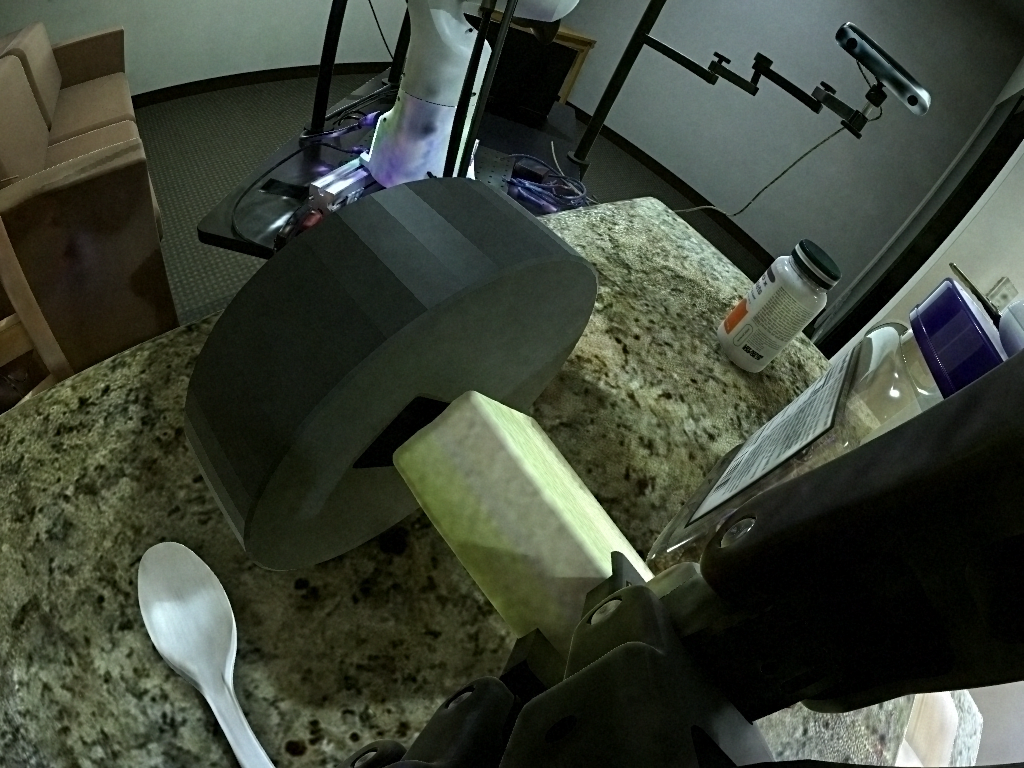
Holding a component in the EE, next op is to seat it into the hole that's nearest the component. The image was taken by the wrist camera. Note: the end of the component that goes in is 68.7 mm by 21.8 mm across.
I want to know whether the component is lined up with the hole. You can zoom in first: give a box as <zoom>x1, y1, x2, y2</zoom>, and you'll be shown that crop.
<zoom>280, 260, 660, 640</zoom>
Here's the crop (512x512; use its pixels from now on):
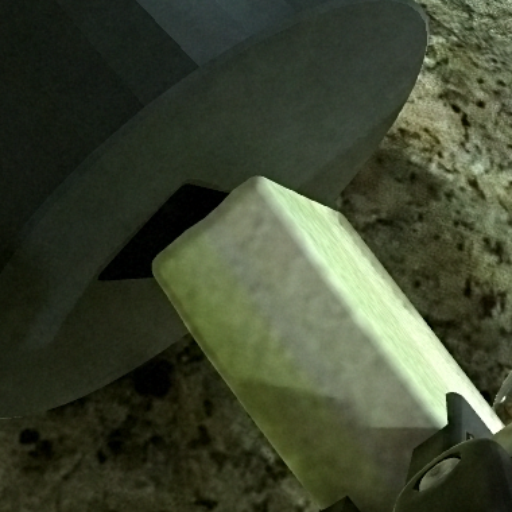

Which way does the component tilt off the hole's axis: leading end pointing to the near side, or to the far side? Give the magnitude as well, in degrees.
near side, 1.0°

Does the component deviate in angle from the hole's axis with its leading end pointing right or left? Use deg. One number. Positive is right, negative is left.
6.4

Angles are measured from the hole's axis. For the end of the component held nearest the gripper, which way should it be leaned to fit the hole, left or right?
right

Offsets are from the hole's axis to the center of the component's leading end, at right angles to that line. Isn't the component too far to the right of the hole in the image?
Yes

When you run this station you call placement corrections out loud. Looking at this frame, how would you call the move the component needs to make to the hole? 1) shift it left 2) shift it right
1

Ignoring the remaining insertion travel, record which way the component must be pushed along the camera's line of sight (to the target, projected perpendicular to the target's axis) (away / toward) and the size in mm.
Away, 7.6 mm

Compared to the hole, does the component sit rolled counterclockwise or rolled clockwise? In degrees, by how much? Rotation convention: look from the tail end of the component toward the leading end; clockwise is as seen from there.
clockwise, 1.6°

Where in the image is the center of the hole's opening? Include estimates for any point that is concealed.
[219, 238]

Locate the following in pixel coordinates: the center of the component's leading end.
[264, 228]

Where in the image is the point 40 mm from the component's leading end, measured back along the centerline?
[390, 399]

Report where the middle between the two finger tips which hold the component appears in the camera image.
[430, 476]

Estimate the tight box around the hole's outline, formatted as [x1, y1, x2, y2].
[91, 182, 300, 281]

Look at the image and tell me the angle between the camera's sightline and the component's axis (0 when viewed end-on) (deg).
77.3°

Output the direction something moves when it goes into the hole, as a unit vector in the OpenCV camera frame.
[-0.67, -0.70, 0.25]

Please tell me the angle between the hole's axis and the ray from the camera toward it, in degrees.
74.4°

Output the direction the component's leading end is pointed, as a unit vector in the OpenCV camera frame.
[-0.59, -0.77, 0.25]

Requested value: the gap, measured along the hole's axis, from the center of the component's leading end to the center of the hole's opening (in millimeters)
6.6 mm

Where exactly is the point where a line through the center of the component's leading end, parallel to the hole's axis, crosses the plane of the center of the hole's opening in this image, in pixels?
[242, 204]
